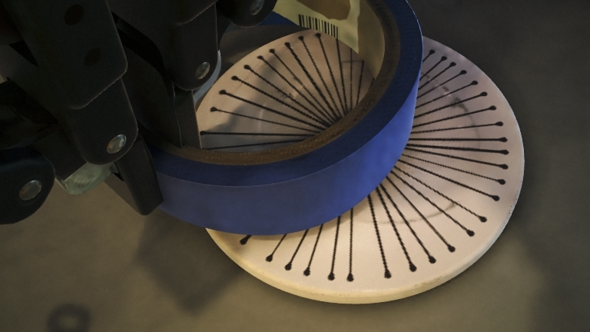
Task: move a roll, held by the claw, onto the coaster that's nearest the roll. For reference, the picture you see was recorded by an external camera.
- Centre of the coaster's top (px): (350,136)
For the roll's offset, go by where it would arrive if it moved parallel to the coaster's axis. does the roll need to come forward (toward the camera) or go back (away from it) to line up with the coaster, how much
forward, 12 mm
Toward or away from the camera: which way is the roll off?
Away from the camera
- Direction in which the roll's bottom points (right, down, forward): [0.07, 0.57, 0.82]
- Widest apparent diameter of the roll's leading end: 303 px
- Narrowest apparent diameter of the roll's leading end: 228 px
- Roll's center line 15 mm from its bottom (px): (256,70)
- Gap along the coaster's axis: 6 mm
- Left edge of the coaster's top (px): (183,152)
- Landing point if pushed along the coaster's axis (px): (264,115)
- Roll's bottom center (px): (262,103)
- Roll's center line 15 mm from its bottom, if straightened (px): (256,70)
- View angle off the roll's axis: 42°
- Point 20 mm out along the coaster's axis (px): (350,93)
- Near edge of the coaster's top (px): (373,295)
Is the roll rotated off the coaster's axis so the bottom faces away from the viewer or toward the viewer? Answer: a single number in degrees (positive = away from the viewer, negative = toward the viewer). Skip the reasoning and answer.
0
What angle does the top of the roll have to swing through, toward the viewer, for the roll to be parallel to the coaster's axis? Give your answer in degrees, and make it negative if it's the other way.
0
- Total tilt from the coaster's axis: 0°
